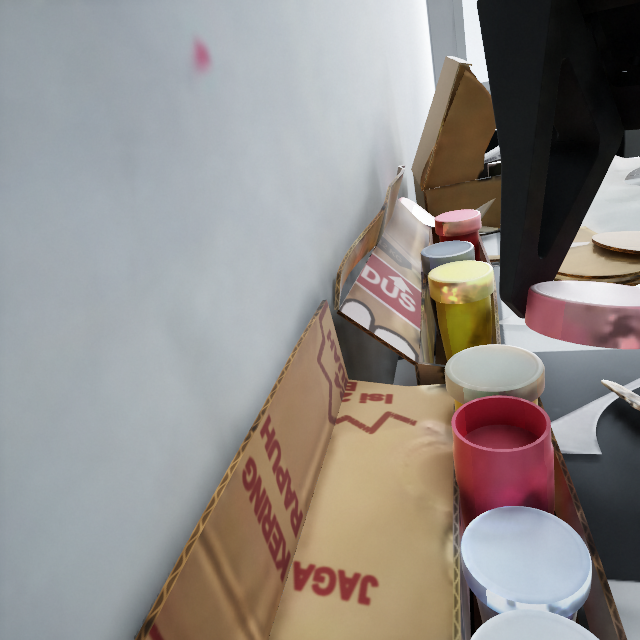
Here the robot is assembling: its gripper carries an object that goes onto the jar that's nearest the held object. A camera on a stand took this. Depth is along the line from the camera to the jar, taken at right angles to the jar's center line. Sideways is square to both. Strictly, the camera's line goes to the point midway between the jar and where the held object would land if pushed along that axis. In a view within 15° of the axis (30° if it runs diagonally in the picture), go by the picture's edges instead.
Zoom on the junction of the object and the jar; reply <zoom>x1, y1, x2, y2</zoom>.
<zoom>310, 260, 640, 590</zoom>
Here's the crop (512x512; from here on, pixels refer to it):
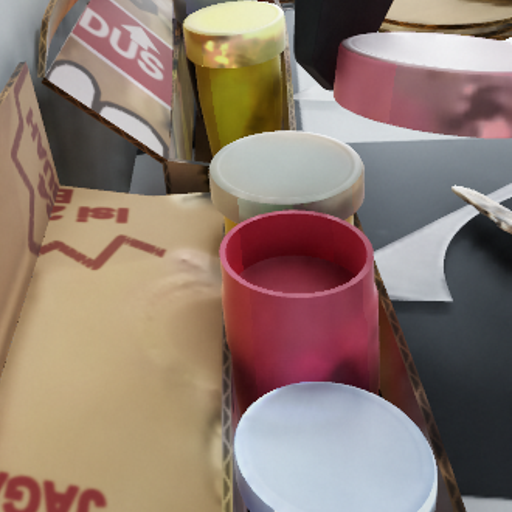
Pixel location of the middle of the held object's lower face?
(439, 107)
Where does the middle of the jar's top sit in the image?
(294, 250)
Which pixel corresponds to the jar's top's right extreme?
(374, 254)
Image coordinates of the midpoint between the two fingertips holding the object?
(422, 100)
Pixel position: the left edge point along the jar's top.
(219, 247)
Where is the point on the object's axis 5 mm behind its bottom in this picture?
(444, 75)
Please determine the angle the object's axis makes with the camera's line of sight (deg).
76
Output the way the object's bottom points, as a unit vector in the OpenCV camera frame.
[-0.01, 0.97, 0.26]
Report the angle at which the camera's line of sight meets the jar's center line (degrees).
54
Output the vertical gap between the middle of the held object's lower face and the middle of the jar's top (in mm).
25.1
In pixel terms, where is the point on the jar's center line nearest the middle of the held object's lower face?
(284, 120)
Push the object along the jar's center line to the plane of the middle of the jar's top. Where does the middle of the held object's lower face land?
(438, 244)
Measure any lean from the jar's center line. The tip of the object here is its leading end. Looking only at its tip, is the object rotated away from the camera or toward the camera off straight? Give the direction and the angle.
Toward the camera, 12°
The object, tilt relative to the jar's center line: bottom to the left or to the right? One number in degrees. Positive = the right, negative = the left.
-8
